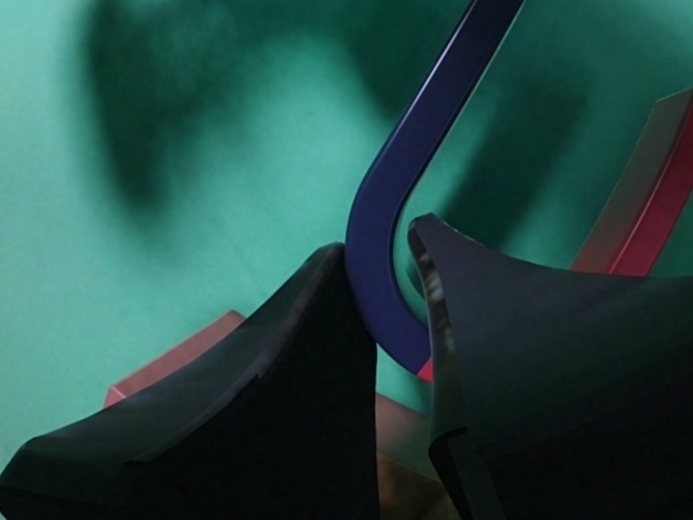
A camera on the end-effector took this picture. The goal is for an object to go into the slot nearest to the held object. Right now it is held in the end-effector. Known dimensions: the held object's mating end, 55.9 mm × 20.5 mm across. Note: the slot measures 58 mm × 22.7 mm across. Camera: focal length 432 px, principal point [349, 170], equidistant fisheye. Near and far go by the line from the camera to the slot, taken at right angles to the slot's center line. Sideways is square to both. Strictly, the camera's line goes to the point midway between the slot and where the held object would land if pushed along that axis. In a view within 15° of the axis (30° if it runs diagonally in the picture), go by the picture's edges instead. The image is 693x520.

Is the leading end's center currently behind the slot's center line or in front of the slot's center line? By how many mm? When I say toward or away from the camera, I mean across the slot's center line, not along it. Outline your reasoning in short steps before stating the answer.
Leading end at [415, 356], slot at [337, 466]
Gap along the axis ≈ 29.8 mm
Pushed straight in, it lands at [351, 449]
Its miss has a component of 21.9 px away from the viewer
Scale that way ≈ 2.52 px/mm
Offset = 21.9 / 2.52 = 8.7 mm
Final answer: behind, 8.7 mm

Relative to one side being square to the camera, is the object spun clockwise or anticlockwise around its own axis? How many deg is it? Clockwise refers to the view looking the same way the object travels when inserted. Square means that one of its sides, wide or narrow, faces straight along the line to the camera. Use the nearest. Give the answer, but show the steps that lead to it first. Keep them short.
Across its leading end, its midline runs from [379, 334] to [450, 377]
Square to the camera, that would run from [381, 332] to [449, 380]
So it's rolled about 12° anticlockwise
Final answer: anticlockwise, 12°

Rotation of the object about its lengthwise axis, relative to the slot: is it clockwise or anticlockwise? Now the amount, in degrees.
clockwise, 1°

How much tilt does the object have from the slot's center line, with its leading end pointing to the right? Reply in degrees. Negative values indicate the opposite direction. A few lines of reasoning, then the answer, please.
Leading end at [415, 356]
50 mm back along its center line: [545, 157]
If it were straight, that would be at [531, 147]
The difference has a component of 17.4 px to the right
At about 4.79 px/mm, that's 17.4 / 4.79 = 3.6 mm
Its rear end leans asin(3.6 / 50) = 4° that way, so its leading end points to the left
Final answer: -4

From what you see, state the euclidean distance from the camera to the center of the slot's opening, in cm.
10.3 cm

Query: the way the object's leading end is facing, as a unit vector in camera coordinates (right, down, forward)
[-0.52, 0.85, 0.07]

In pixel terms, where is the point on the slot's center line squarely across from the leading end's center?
[405, 369]

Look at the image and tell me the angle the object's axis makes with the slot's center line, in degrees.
4°
